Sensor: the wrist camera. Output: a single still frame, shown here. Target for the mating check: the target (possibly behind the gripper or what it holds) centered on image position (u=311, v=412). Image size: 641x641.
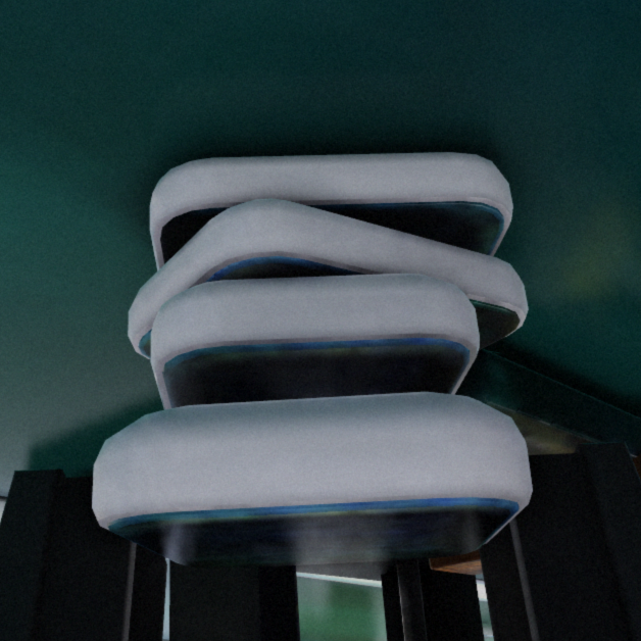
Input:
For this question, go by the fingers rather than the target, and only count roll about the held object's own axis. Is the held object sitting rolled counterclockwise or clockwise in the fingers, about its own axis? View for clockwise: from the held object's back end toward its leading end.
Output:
counterclockwise

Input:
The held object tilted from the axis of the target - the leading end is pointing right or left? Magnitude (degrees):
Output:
right, 1 deg

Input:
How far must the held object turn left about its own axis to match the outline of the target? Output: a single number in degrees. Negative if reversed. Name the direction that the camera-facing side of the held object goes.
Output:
-6

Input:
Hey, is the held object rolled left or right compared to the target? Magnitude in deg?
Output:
left, 6 deg

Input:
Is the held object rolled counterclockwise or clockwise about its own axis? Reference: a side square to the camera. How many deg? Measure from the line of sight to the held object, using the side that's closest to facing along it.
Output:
counterclockwise, 2 deg

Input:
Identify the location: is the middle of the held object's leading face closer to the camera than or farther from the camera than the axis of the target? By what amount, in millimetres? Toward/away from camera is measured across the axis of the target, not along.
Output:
closer, 19.5 mm

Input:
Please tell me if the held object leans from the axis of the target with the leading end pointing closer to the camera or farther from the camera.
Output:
closer

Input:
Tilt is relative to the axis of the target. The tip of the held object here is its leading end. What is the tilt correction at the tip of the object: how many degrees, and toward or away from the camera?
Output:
4° away from the camera

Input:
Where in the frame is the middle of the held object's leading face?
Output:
(315, 438)

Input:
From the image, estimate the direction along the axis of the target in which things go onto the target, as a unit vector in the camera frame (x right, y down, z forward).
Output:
[-0.06, -0.90, 0.43]

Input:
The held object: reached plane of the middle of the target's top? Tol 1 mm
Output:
no

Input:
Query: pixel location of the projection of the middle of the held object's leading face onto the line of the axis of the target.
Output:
(316, 483)

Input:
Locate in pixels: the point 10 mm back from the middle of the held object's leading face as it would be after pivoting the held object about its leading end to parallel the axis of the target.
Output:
(322, 535)

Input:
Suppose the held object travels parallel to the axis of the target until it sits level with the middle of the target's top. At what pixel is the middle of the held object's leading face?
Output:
(309, 357)
